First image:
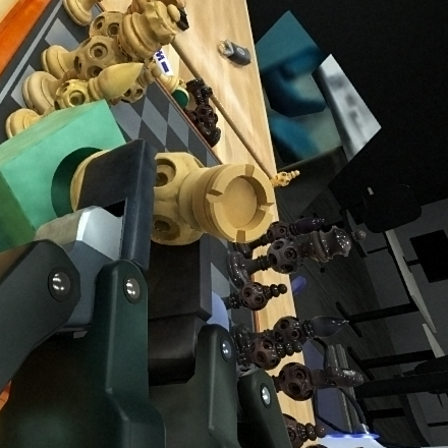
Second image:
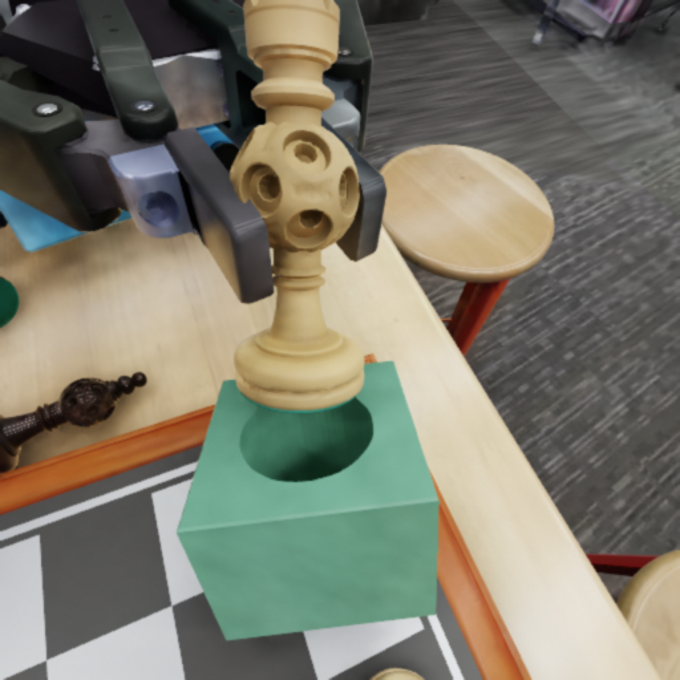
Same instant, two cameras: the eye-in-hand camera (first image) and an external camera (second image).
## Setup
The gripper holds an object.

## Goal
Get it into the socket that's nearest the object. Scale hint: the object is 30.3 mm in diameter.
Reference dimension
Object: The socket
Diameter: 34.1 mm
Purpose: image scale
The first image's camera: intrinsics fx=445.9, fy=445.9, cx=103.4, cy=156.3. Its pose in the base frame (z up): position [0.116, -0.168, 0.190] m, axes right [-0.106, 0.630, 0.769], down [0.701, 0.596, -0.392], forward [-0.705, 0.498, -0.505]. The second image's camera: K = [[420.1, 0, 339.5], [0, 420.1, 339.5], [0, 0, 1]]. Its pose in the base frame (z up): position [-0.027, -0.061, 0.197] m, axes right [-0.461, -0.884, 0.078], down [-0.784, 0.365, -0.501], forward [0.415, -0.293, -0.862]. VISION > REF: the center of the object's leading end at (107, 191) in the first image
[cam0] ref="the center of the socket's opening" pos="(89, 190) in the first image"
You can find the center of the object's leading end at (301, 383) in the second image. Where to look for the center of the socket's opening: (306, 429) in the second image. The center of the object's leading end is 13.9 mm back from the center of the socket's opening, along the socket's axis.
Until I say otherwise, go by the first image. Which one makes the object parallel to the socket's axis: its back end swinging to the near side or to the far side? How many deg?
far side, 11 degrees
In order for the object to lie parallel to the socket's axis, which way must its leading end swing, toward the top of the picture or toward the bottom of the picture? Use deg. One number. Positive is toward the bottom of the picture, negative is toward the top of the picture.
-1
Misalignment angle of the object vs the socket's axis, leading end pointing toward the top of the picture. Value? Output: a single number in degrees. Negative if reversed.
-1
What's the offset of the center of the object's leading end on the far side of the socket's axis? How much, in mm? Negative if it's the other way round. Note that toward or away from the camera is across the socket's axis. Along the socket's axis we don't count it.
-0.9
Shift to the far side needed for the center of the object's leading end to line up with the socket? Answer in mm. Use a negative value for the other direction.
0.9
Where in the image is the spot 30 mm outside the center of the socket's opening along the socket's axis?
(136, 194)
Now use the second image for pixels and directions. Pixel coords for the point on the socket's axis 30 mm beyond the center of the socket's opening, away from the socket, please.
(287, 326)
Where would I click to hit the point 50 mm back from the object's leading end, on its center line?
(297, 156)
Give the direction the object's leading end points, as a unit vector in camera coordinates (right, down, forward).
[-0.02, 0.93, 0.36]
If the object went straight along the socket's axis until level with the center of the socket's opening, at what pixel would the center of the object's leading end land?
(309, 427)
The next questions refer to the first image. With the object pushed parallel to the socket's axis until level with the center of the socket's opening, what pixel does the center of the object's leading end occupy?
(87, 190)
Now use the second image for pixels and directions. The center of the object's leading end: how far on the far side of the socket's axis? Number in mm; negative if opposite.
0.6
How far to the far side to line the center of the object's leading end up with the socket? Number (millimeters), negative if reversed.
-0.6
